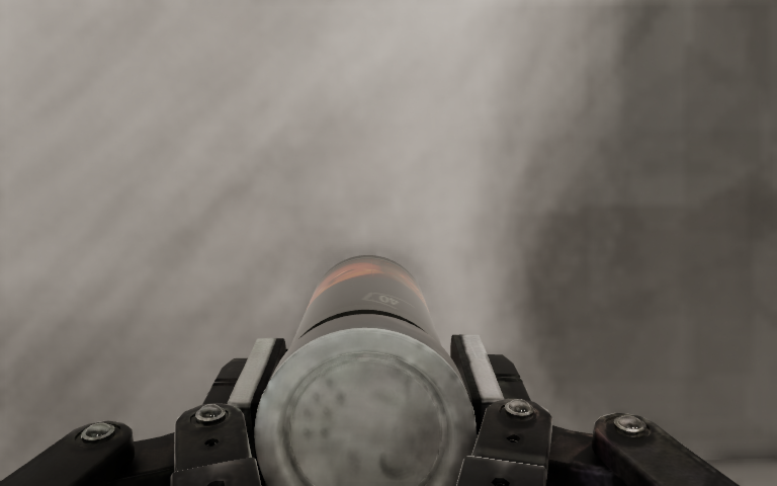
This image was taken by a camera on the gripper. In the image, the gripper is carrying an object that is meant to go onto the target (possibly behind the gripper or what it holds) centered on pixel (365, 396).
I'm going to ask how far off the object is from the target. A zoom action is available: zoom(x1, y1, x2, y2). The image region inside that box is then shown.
zoom(210, 136, 560, 486)
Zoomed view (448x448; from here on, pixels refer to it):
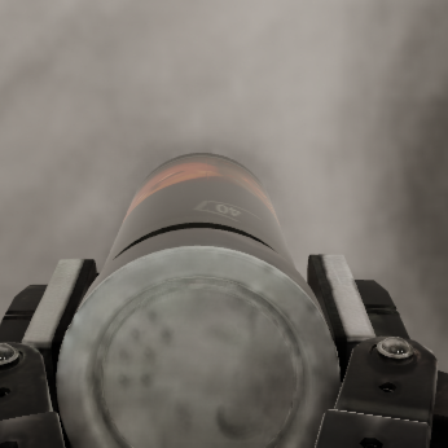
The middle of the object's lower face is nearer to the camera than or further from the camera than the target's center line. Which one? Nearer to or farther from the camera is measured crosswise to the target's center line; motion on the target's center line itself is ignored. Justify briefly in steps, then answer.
Leading end at [200, 354], target at [198, 333]
Gap along the axis ≈ 18.5 mm
Pushed straight on, it lands at [201, 314]
Its miss has a component of 18.6 px nearer to the camera
Scale that way ≈ 5.43 px/mm
Offset = 18.6 / 5.43 = 3.4 mm
Answer: nearer
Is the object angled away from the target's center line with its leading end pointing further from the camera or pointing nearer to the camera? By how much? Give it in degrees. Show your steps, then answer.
If it were straight, the object would be seen about 22° from end-on
It's seen about 21° from end-on
Its tail end leans 22 - 21 = 1° nearer to the camera, so its leading end points further from the camera
Answer: 1° further
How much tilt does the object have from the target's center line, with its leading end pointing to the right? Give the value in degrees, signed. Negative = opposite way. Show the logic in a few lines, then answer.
Leading end at [200, 354]
10 mm back along its center line: [198, 379]
If it were straight, that would be at [199, 381]
The difference has a component of 0.8 px to the left
At about 6.92 px/mm, that's 0.8 / 6.92 = 0.1 mm
Its tail end leans asin(0.1 / 10) = 1° that way, so its leading end points to the right
Answer: 1
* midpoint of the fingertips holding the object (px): [203, 297]
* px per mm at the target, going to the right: 5.6
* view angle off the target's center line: 21°
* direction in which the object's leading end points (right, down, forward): [-0.01, -0.12, 0.99]
